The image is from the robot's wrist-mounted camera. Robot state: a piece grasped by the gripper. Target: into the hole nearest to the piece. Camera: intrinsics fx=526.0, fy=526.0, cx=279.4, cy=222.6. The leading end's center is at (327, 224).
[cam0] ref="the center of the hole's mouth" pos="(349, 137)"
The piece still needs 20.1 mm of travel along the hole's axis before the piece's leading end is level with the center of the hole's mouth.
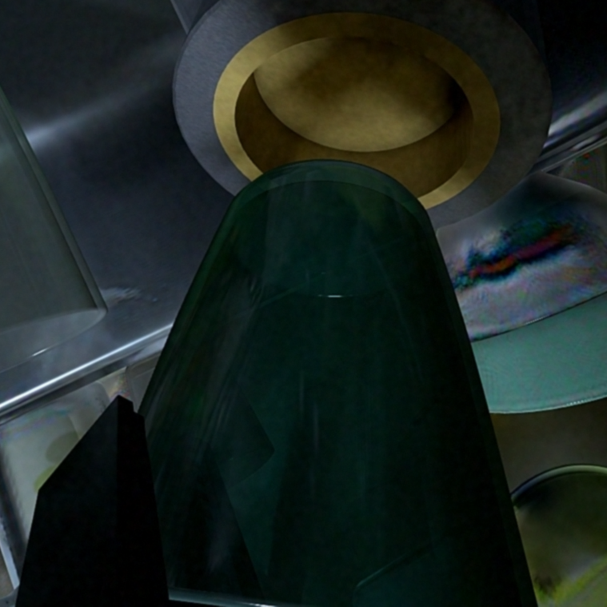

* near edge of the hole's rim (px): (365, 37)
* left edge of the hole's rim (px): (234, 122)
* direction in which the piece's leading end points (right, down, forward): [0.11, -0.78, 0.61]
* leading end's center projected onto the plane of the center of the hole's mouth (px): (334, 173)
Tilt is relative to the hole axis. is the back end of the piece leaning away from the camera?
no
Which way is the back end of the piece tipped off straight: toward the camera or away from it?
The back end is tipped toward the camera.
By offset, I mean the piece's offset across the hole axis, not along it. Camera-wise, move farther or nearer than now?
Nearer
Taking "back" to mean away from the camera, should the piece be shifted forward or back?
forward
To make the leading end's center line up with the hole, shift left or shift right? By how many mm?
right, 2.7 mm
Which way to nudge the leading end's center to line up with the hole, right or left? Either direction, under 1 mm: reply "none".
right
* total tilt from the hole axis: 5°
